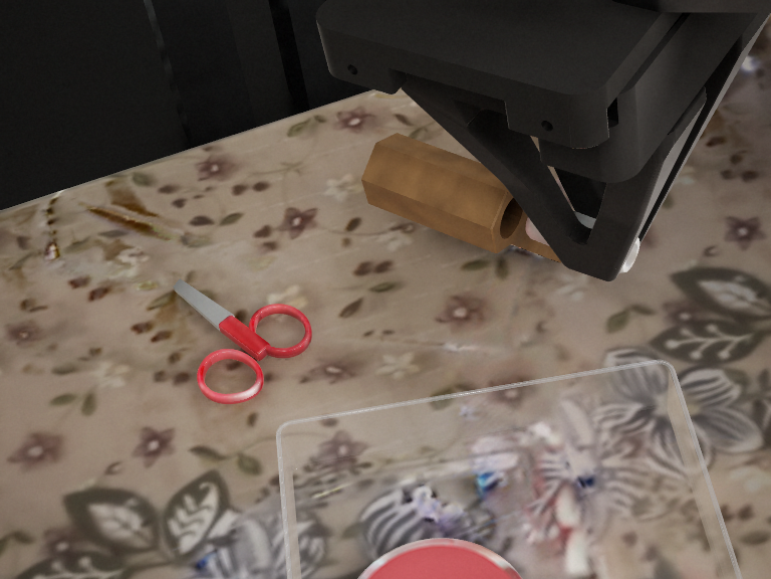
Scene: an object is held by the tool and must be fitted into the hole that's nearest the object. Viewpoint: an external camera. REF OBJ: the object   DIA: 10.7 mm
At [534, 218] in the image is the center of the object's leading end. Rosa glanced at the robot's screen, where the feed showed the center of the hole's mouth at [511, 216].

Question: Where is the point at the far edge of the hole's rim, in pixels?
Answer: [520, 220]
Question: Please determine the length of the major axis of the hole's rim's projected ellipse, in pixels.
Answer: 47 px
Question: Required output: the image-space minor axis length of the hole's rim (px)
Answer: 18 px
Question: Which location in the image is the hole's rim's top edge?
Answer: [520, 194]
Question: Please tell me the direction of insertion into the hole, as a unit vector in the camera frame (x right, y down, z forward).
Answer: [-0.83, -0.35, 0.44]
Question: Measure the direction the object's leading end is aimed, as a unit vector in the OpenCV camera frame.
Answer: [-0.83, -0.36, 0.44]
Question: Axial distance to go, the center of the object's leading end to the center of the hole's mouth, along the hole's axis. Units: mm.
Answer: 6.5 mm
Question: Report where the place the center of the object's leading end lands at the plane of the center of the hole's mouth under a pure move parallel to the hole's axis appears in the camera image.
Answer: [512, 210]
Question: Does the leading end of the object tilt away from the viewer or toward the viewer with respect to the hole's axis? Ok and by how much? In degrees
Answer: 0.0°
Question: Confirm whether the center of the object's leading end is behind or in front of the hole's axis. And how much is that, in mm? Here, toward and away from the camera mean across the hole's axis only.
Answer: in front, 1.1 mm
